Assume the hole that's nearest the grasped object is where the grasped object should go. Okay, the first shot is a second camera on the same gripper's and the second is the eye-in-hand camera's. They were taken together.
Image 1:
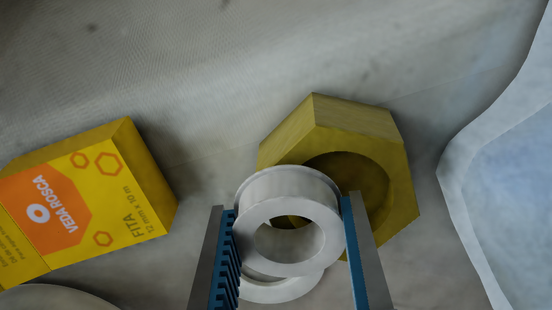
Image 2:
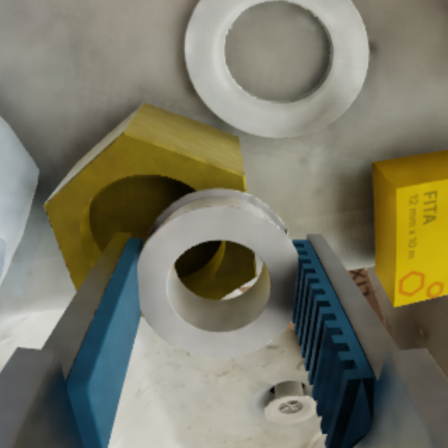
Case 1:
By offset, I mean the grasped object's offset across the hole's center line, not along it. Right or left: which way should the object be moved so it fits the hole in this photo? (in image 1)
right
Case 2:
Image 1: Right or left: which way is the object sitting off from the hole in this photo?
left
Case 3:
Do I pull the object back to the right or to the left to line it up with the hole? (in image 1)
right
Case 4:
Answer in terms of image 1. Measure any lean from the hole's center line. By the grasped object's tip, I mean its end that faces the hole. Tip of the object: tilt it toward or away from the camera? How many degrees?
Away, 11°
